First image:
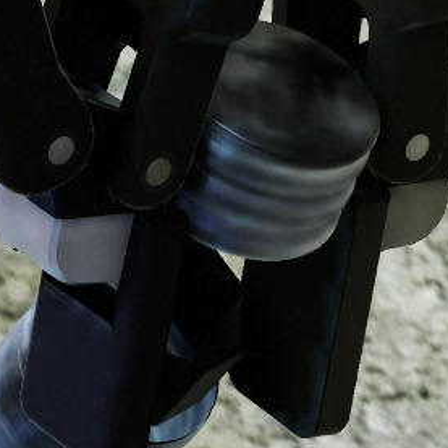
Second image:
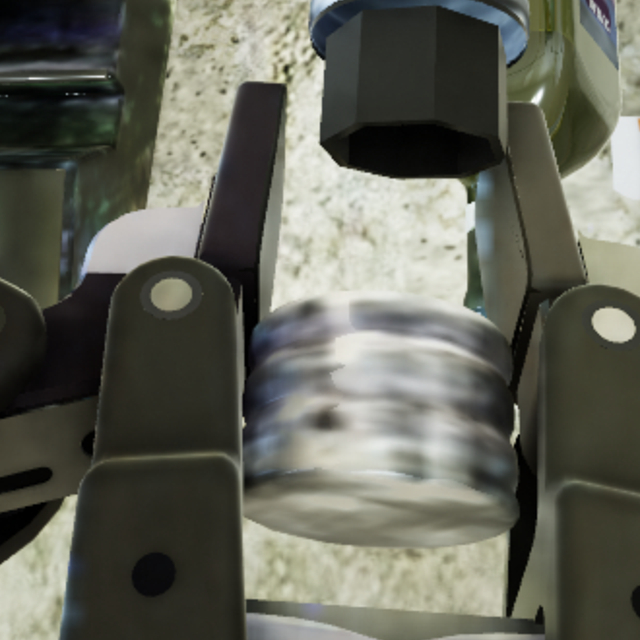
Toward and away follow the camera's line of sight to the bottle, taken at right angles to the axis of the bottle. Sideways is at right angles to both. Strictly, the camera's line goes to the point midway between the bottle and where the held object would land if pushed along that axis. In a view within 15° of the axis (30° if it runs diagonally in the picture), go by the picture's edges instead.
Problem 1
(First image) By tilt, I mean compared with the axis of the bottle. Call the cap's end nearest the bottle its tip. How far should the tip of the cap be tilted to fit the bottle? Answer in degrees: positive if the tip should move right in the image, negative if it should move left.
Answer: -14°
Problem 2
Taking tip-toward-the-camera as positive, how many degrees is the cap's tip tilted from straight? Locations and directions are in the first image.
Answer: 8 degrees
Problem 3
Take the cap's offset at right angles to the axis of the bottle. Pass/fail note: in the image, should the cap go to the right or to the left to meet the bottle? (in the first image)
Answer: To the right
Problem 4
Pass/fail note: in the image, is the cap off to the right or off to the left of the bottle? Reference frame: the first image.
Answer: Off to the left
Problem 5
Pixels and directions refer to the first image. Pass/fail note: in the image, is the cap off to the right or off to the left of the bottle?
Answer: Off to the left
